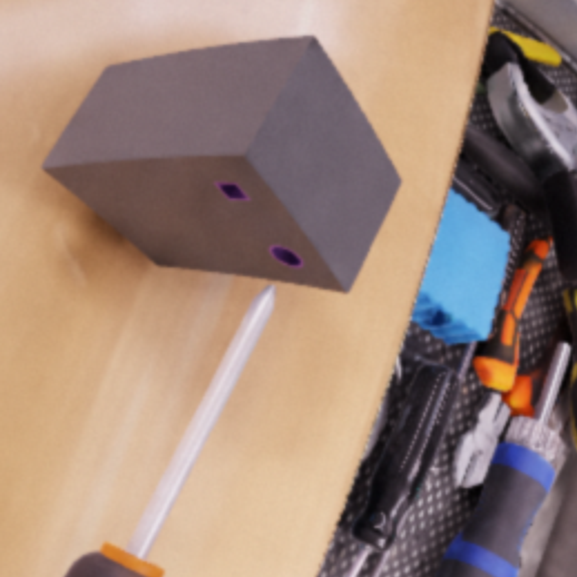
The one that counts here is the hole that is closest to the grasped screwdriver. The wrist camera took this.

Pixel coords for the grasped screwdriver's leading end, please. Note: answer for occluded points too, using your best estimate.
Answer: (272, 286)

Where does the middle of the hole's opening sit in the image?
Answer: (286, 256)

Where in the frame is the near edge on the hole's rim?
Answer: (289, 250)

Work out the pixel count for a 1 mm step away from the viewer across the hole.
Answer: 2.1

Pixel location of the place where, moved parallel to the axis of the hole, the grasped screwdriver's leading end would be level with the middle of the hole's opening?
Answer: (285, 260)

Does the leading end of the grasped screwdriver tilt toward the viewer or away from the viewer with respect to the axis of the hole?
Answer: Toward

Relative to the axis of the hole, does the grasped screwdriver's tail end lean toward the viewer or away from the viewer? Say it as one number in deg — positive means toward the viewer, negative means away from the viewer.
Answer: -2.2

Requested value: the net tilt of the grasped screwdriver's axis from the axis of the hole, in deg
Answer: 2.2
